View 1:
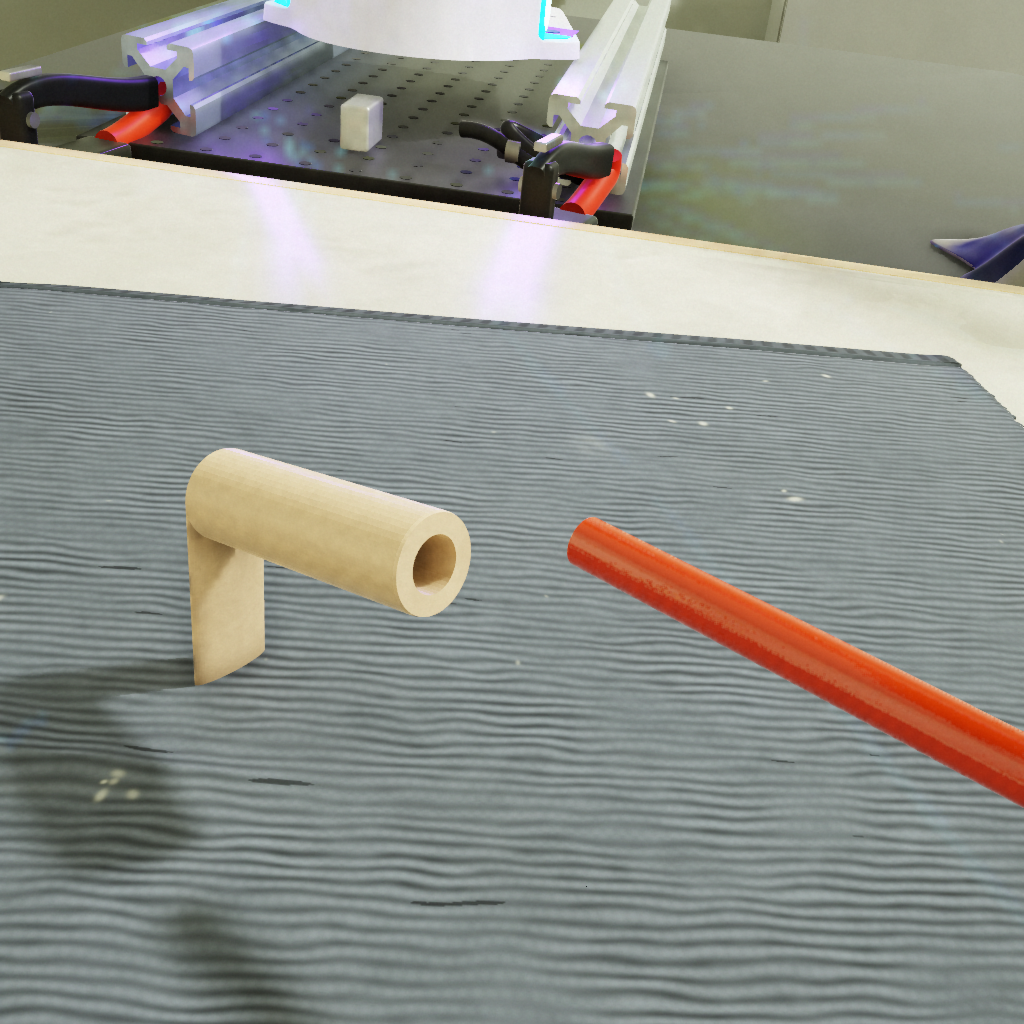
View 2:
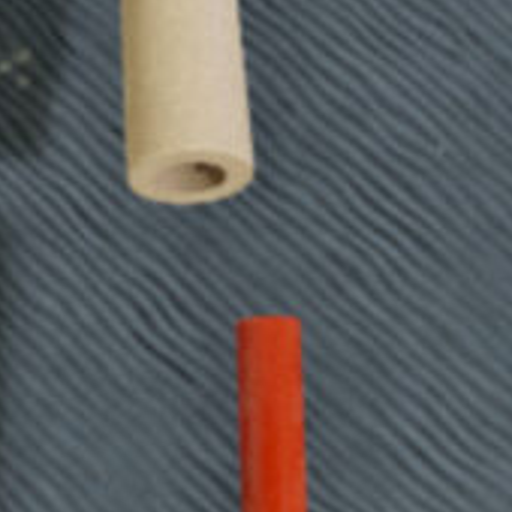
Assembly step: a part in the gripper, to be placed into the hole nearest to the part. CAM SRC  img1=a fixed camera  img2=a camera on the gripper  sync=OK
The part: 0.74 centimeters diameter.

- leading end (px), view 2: (267, 320)
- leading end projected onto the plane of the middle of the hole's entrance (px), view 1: (468, 507)

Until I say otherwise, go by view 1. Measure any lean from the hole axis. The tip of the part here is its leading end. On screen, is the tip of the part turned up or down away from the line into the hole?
up

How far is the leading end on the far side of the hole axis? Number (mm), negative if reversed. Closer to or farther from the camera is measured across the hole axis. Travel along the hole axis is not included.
3.4
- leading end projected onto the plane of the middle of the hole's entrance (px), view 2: (250, 150)
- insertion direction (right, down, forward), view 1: [-0.77, -0.22, 0.60]
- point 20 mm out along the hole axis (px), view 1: (539, 600)
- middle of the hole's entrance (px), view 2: (190, 178)

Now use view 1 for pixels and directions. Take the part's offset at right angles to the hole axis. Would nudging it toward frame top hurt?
Yes
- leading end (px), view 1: (583, 540)
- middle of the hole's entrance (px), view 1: (434, 564)
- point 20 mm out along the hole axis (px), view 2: (201, 327)
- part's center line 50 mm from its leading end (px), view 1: (912, 711)

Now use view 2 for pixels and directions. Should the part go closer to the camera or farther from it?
Farther

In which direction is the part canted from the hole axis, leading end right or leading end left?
right

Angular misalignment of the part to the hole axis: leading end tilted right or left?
right
